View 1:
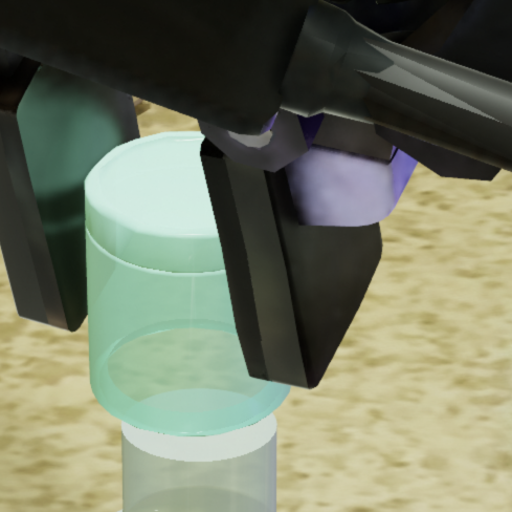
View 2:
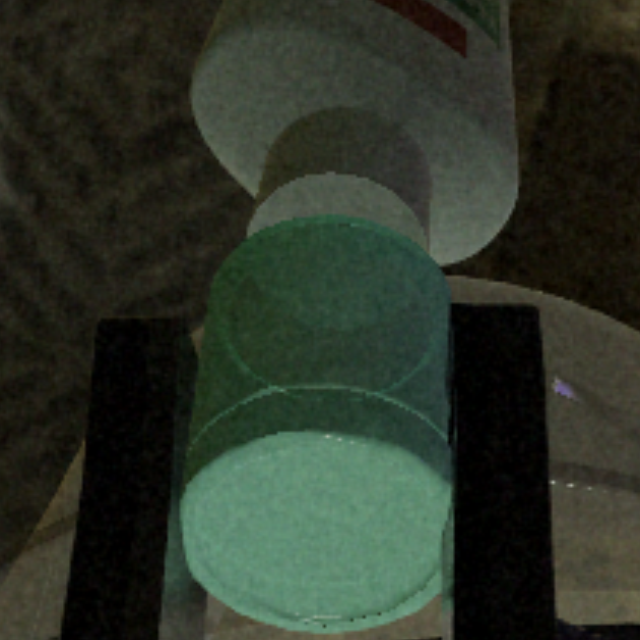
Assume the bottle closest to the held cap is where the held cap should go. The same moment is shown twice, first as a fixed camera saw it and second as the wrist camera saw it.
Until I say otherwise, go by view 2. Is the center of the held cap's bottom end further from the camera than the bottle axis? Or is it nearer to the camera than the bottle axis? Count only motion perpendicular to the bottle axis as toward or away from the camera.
further
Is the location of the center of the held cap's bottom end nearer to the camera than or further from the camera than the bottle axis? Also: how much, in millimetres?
further, 1.8 mm
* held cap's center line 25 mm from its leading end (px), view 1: (189, 184)
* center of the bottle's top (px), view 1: (199, 424)
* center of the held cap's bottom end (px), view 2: (330, 309)
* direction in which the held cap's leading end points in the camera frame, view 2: [0.03, -0.46, 0.89]
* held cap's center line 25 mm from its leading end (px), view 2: (321, 534)
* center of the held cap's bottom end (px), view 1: (191, 379)
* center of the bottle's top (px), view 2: (336, 252)
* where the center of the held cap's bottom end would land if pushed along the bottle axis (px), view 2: (336, 269)
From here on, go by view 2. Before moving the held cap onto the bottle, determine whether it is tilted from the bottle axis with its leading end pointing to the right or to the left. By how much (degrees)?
left, 4°
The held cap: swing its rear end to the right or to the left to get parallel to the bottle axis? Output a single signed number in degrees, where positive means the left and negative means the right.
4
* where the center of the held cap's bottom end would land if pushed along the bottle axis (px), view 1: (191, 430)
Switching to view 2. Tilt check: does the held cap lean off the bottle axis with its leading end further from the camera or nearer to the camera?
nearer
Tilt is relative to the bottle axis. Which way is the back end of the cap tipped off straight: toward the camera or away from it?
The back end is tipped away from the camera.
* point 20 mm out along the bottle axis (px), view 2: (316, 389)
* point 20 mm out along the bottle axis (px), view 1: (197, 262)
